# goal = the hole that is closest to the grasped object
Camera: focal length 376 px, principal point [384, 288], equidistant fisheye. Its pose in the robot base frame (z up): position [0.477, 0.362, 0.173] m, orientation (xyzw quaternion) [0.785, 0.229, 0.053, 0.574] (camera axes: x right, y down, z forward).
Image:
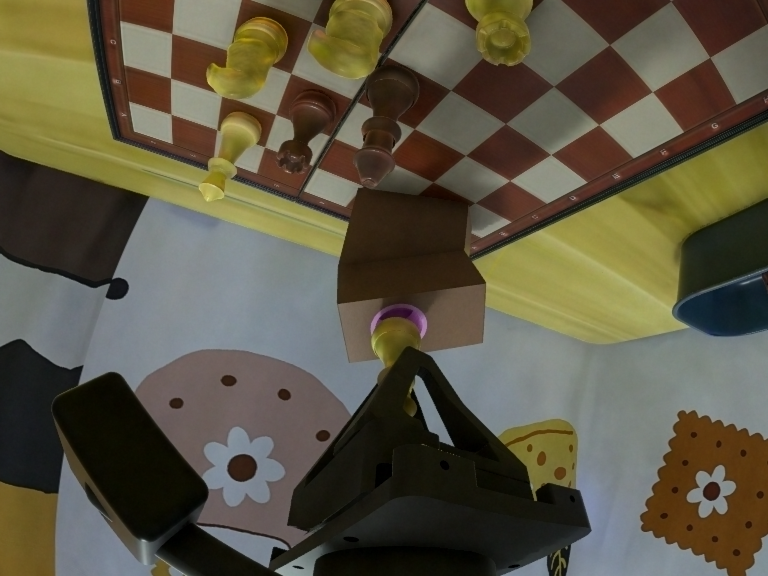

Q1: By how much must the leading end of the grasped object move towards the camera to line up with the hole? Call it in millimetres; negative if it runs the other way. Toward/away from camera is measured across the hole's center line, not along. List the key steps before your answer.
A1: Leading end at [396, 335], hole at [399, 327]
Gap along the axis ≈ 10.0 mm
Pushed straight in, it lands at [394, 324]
Its miss has a component of 4.4 px towards the camera
Scale that way ≈ 1.46 px/mm
Offset = 4.4 / 1.46 = 3.0 mm
Answer: -3.0
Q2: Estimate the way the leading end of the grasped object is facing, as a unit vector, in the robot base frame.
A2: [0.17, -0.62, -0.76]
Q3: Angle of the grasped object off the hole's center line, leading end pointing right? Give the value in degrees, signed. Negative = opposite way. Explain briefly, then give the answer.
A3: Leading end at [396, 335]
10 mm back along its center line: [396, 347]
If it were straight, that would be at [398, 347]
The difference has a component of 2.5 px left
At about 1.97 px/mm, that's 2.5 / 1.97 = 1.3 mm
Its back end leans asin(1.3 / 10) = 7° that way, so its leading end points right
Answer: 7
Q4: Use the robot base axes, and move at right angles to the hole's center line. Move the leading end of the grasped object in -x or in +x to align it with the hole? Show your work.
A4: Move right ≈ 2.3 mm, along [0.80, 0.47, -0.37]
Move away from the camera ≈ 3.0 mm, along [0.59, -0.56, 0.58]
x: 2.3 × 0.8 + 3.0 × 0.59 = 3.6 mm
Answer: +x
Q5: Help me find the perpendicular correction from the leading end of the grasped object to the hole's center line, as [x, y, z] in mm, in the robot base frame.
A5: [3.6, -0.6, 0.9]
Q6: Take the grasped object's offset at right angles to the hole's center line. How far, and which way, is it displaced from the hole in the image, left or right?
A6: 2.3 mm left
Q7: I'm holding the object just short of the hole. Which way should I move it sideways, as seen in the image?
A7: Right.
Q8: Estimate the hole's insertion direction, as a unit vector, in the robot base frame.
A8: [0.07, -0.68, -0.73]
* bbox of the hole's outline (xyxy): [375, 307, 422, 346]
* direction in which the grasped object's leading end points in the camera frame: [0.03, -0.51, 0.86]
